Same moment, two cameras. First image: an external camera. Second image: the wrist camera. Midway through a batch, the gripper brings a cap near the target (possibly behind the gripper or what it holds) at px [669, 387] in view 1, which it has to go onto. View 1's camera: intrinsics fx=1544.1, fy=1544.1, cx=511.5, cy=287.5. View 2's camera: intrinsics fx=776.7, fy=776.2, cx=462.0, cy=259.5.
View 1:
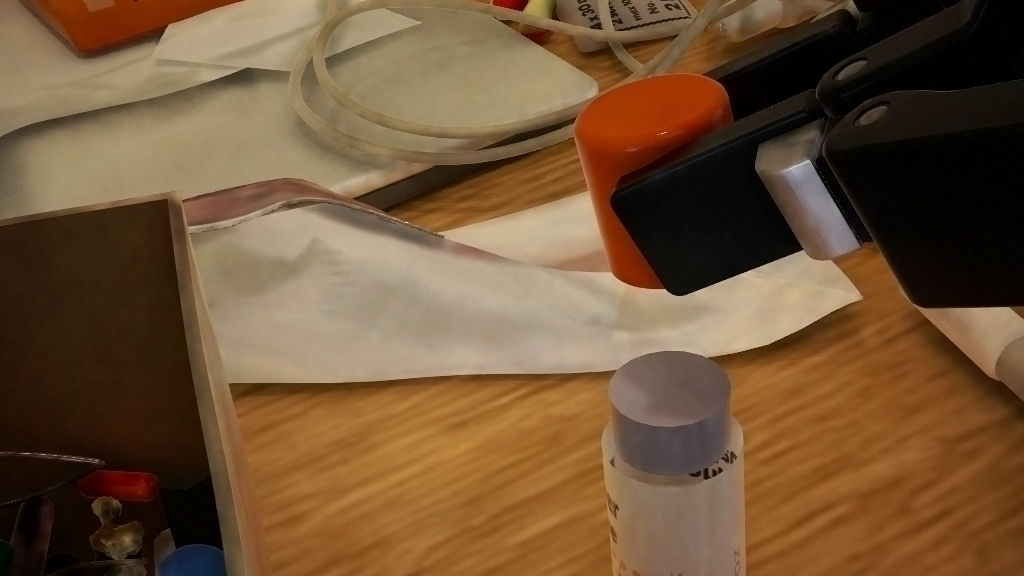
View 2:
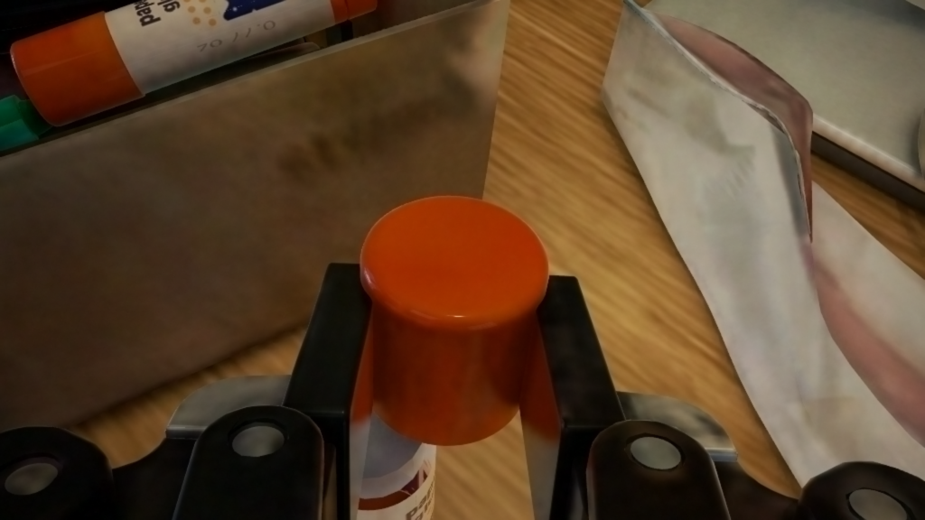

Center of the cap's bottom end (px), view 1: [683, 249]
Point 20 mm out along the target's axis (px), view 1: [664, 292]
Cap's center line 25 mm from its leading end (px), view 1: [652, 120]
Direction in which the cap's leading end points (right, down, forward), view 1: [0.26, 0.84, 0.48]
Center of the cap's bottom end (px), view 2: [444, 375]
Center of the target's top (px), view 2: [368, 421]
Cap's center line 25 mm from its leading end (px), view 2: [455, 266]
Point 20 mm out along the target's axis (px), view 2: [362, 371]
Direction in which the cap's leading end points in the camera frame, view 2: [-0.08, 0.71, 0.70]
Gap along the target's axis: 20.1 mm
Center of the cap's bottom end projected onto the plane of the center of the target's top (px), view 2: [441, 425]
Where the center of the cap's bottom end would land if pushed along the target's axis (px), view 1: [687, 342]

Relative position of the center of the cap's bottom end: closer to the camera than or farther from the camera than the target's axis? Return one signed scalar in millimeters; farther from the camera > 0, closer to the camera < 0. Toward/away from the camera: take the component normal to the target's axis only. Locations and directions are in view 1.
12.9

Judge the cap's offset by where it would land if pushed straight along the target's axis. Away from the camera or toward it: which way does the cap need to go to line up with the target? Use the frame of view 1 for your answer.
toward

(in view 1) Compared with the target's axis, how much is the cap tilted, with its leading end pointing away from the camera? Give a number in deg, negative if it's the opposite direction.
-4

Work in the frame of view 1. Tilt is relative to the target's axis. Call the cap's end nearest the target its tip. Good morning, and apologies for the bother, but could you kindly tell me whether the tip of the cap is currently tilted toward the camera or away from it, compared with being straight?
Toward

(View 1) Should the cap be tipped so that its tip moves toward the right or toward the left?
Its tip should move toward the left.

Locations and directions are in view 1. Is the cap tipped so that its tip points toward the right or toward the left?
Its tip points toward the right.

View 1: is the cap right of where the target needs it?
yes

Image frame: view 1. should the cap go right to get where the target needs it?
no
